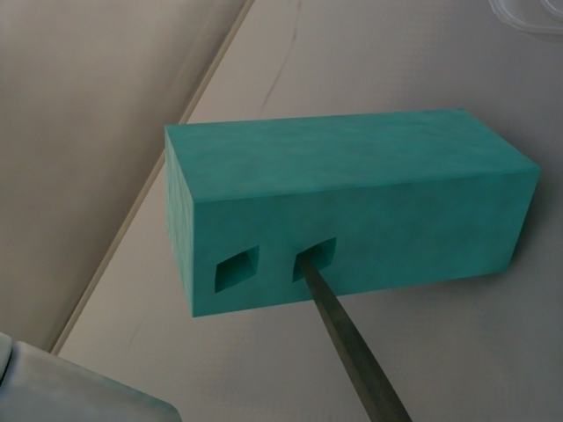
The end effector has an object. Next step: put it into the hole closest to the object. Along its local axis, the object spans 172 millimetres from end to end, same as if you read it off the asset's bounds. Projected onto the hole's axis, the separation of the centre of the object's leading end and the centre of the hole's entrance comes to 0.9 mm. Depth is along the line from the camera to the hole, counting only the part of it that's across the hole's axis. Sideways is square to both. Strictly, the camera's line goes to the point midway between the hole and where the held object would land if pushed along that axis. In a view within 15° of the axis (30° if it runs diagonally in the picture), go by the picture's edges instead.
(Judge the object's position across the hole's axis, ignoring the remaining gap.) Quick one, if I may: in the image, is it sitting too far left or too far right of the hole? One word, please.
left

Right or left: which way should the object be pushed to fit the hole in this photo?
It should be pushed to the right.

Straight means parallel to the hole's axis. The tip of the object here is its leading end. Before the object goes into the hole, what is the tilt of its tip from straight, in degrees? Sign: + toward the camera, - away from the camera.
+5°

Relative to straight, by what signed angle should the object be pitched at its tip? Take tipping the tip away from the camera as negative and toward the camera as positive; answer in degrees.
-5°

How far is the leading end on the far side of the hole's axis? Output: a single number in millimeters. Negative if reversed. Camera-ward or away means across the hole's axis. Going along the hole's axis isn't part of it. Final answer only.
-3.4

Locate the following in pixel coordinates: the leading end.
(301, 256)

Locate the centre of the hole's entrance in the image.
(314, 259)

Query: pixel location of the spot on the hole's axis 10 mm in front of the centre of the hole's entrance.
(331, 288)

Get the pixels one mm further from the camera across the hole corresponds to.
3.4

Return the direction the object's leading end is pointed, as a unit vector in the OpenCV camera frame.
[-0.33, -0.59, 0.74]

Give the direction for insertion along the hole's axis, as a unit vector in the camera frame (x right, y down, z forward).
[-0.30, -0.53, 0.79]

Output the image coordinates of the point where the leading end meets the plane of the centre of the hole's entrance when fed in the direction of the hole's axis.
(299, 254)

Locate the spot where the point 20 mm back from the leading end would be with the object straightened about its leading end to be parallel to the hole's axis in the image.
(336, 319)
